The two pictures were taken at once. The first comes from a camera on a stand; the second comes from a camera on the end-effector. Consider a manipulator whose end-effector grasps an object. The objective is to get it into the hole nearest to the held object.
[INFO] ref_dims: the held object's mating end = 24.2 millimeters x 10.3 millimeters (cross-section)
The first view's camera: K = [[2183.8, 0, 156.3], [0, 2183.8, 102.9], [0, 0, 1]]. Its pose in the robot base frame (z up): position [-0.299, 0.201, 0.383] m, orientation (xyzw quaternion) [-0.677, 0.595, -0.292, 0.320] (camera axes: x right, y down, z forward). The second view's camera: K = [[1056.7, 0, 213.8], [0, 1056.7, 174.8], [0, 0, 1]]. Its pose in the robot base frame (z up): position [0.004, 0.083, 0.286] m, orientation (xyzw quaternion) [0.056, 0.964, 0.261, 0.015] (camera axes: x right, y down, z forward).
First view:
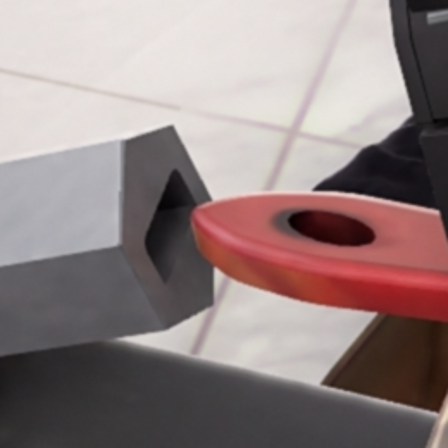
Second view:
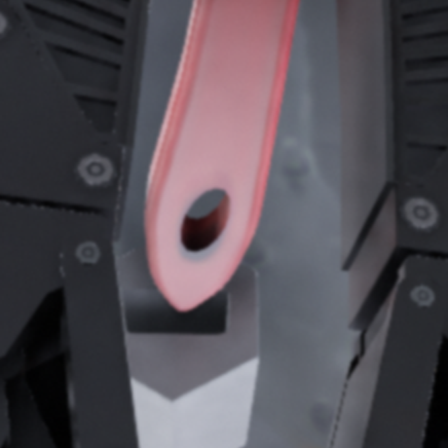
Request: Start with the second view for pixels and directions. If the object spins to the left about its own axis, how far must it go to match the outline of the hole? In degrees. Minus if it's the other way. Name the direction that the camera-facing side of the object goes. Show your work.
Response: Across its leading end, its midline runs from (170, 297) to (193, 300)
Matched to the hole, that would run from (170, 298) to (193, 300)
So it's rolled about 2° to the left
Answer: -2

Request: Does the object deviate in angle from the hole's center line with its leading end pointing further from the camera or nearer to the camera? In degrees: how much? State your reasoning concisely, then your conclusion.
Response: Leading end at (182, 299)
50 mm back along its center line: (218, 131)
If it were straight, that would be at (182, 179)
The difference has a component of 55.5 px further from the camera
At about 4.19 px/mm, that's 55.5 / 4.19 = 13.2 mm
Its back end leans asin(13.2 / 50) = 15° that way, so its leading end points nearer to the camera
Answer: 15 degrees nearer

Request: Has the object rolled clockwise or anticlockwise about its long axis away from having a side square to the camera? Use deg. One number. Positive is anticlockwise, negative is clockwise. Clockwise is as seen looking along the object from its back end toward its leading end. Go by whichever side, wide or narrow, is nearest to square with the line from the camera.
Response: 6
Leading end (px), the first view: (194, 225)
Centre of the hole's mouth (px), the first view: (170, 224)
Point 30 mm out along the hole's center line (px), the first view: (304, 200)
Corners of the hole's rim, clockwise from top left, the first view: (175, 163), (197, 205), (165, 286), (141, 243)
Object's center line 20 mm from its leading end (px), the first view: (286, 240)
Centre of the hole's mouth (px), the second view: (175, 311)
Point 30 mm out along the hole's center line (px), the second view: (174, 247)
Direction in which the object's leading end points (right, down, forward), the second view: [-0.17, 0.75, 0.64]
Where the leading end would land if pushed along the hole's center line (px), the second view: (182, 310)
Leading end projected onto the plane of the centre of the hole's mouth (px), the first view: (169, 230)

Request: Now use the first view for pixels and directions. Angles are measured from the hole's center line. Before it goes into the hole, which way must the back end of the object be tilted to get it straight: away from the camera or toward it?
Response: The back end must be tilted 3° toward the camera.

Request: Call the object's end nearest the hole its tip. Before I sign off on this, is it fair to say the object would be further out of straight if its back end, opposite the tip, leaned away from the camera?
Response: Yes
